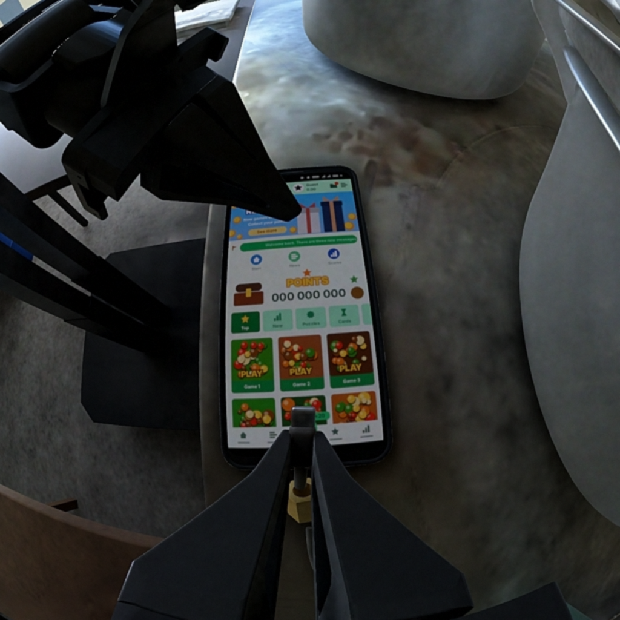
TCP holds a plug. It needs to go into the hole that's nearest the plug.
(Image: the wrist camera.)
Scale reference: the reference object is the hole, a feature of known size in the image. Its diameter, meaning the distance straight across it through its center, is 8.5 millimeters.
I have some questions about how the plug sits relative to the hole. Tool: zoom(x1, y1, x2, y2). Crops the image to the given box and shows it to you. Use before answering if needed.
zoom(250, 430, 370, 550)
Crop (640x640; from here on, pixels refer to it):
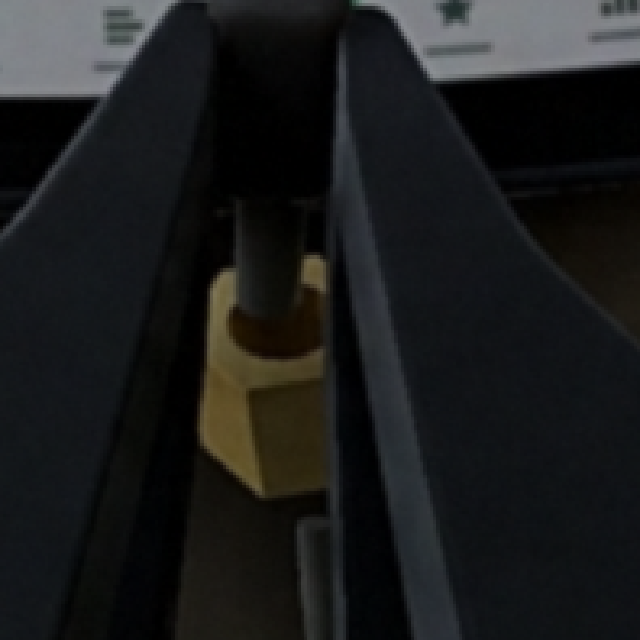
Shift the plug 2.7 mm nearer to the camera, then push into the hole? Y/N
No. That move goes the wrong way. Swing the plug's rear end 7.0° to the left, pivoting on its leading end. Move the plug 2.7 mm further from the camera. Then guide it straight in.
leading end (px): [267, 296]
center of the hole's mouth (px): [282, 320]
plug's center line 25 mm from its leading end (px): [279, 34]
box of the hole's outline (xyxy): [226, 282, 339, 360]
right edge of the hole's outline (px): [339, 313]
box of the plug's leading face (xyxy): [234, 273, 300, 319]
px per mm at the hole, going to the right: 13.2
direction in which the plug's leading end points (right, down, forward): [-0.05, 0.97, 0.24]
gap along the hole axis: 5.8 mm
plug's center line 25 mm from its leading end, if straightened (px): [231, 34]
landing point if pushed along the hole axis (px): [274, 346]
